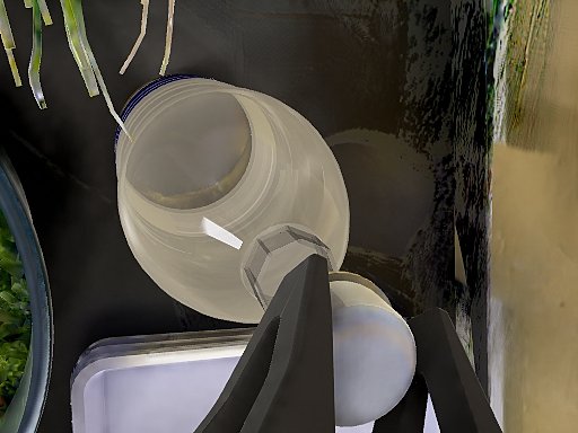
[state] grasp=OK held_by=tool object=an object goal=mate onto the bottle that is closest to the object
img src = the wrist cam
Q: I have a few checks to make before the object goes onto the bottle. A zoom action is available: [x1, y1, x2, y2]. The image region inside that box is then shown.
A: [190, 163, 460, 433]
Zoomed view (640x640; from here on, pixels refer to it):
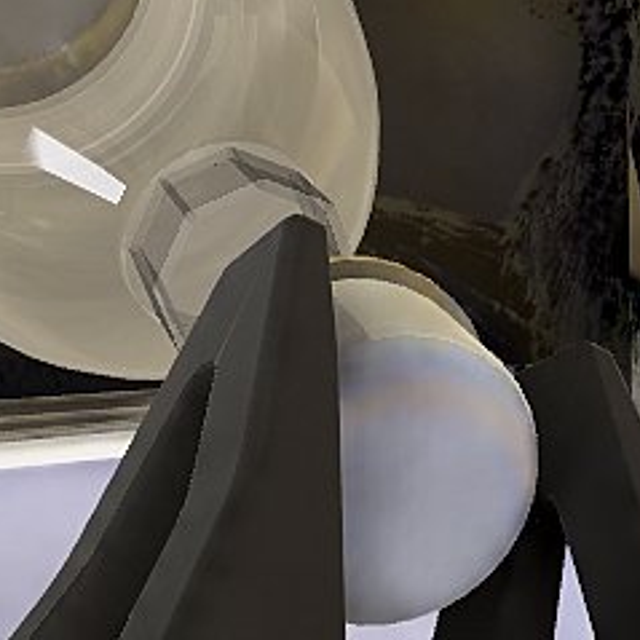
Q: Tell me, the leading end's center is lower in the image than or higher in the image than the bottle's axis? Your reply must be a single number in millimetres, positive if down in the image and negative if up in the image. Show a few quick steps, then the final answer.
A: Leading end at (336, 407), bottle at (258, 282)
Gap along the axis ≈ 26.5 mm
Pushed straight on, it lands at (263, 313)
Its miss has a component of 32.1 px down in the image
Scale that way ≈ 7.84 px/mm
Offset = 32.1 / 7.84 = 4.1 mm
So: 4.1
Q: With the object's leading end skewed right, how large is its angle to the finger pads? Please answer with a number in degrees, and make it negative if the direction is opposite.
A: 0
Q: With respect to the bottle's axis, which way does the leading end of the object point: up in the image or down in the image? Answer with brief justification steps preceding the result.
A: Leading end at (336, 407)
10 mm back along its center line: (366, 448)
If it were straight, that would be at (371, 452)
The difference has a component of 4.4 px up in the image
At about 9.42 px/mm, that's 4.4 / 9.42 = 0.5 mm
Its tail end leans asin(0.5 / 10) = 3° that way, so its leading end points down in the image
So: Down
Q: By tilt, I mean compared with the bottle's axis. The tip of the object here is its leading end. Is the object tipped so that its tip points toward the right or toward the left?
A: Its tip points toward the right.
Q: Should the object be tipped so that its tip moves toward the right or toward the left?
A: Its tip should move toward the left.
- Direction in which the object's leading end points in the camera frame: [-0.22, -0.21, 0.95]
